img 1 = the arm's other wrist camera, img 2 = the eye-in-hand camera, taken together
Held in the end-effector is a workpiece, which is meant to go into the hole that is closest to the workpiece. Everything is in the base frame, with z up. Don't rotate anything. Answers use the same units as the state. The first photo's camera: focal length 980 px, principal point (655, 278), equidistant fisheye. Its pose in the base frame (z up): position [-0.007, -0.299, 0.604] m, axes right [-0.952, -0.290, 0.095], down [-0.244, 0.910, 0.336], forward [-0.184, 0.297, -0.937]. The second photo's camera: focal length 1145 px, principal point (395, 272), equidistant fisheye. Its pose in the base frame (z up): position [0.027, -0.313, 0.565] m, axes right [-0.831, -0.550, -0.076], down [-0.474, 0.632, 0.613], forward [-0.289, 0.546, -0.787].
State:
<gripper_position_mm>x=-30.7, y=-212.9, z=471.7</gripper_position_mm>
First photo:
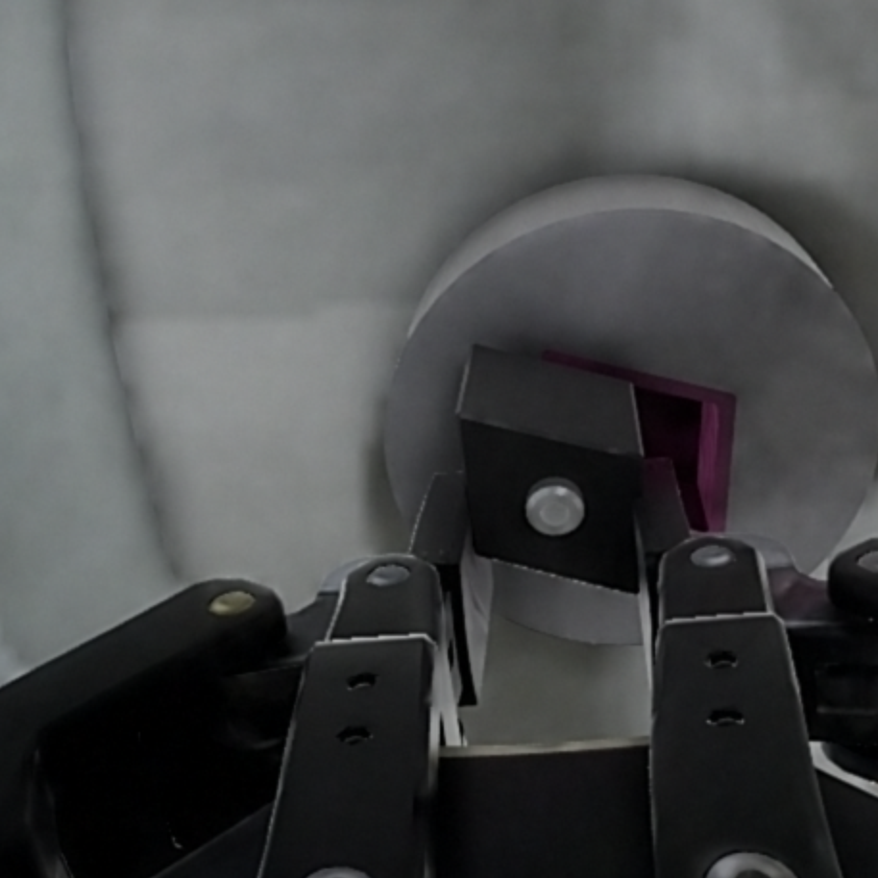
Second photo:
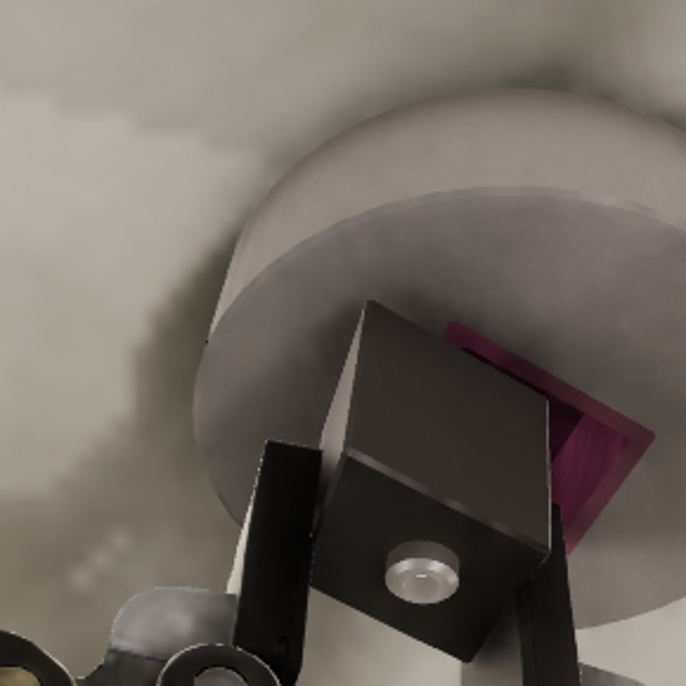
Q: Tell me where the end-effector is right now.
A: x=-30.7, y=-212.9, z=471.7

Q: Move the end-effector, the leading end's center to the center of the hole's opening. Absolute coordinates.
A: x=-46.6, y=-209.4, z=467.5
